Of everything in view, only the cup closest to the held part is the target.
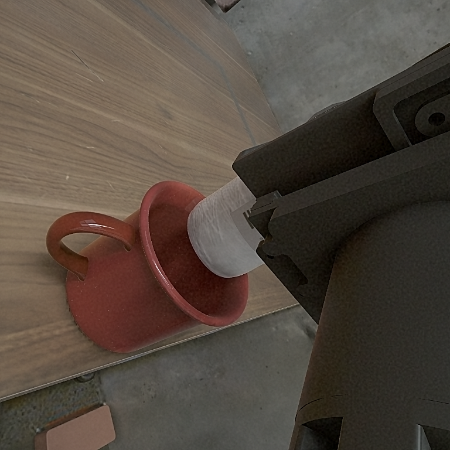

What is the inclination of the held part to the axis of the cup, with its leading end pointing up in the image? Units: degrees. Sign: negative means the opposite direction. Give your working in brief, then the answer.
Leading end at (208, 245)
20 mm back along its center line: (235, 229)
If it were straight, that would be at (234, 230)
The difference has a component of 0.9 px up in the image
At about 1.74 px/mm, that's 0.9 / 1.74 = 0.5 mm
Its tail end leans asin(0.5 / 20) = 1° that way, so its leading end points down in the image
So: -1
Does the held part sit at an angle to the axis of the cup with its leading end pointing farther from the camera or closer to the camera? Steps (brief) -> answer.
Leading end at (208, 245)
20 mm back along its center line: (235, 229)
If it were straight, that would be at (234, 230)
The difference has a component of 1.1 px farther from the camera
At about 0.76 px/mm, that's 1.1 / 0.76 = 1.4 mm
Its tail end leans asin(1.4 / 20) = 4° that way, so its leading end points closer to the camera
So: closer
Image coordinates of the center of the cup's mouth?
(203, 247)
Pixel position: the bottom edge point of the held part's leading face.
(225, 275)
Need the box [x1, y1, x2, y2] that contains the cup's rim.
[149, 185, 246, 317]
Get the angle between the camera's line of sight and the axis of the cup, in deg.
59
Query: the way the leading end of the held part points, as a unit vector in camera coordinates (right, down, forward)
[-0.79, 0.48, 0.39]
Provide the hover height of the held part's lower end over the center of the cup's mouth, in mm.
3.4
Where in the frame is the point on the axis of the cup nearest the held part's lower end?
(207, 245)
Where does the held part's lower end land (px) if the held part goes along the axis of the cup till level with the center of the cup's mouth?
(204, 247)
